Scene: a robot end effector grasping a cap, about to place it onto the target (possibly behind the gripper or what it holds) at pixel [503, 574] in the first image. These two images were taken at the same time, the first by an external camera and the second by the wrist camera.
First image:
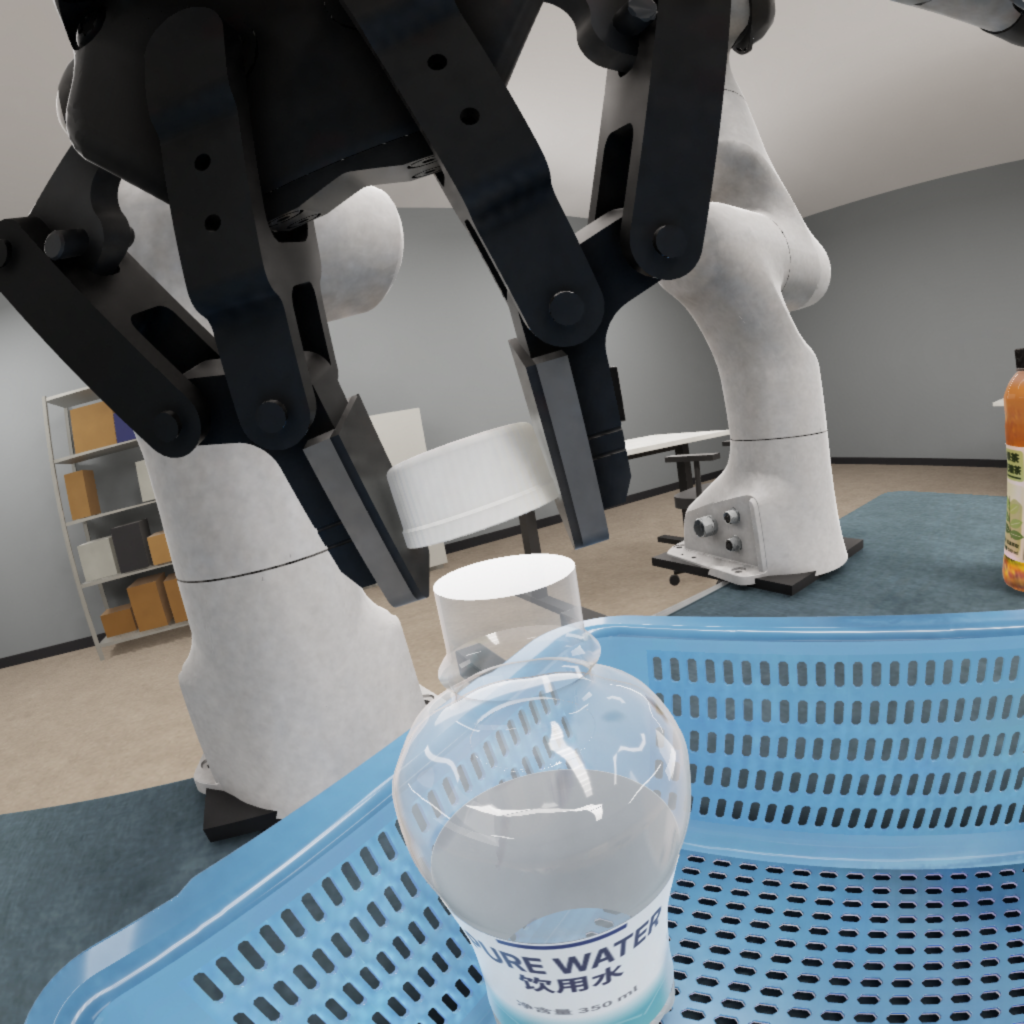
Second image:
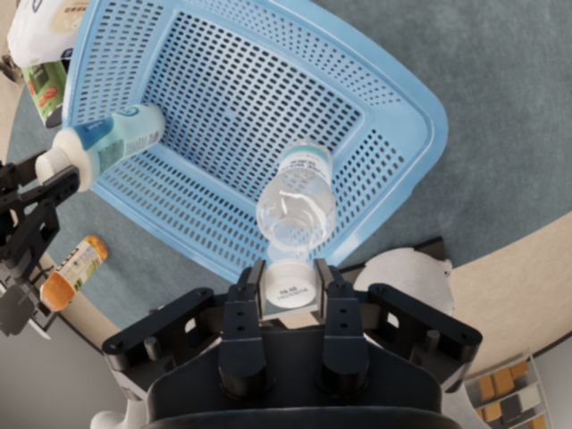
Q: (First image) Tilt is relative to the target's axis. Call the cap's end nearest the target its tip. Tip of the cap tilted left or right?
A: Right

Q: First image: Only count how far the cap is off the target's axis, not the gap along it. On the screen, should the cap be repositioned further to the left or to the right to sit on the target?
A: It should be repositioned further to the right.

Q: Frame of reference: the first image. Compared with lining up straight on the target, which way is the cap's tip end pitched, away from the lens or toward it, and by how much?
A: Toward the lens, 4°

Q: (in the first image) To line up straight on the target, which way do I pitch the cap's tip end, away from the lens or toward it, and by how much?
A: Away from the lens, 4°

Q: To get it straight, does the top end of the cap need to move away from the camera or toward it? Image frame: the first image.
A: Toward

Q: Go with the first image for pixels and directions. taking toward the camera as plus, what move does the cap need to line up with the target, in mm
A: +10 mm
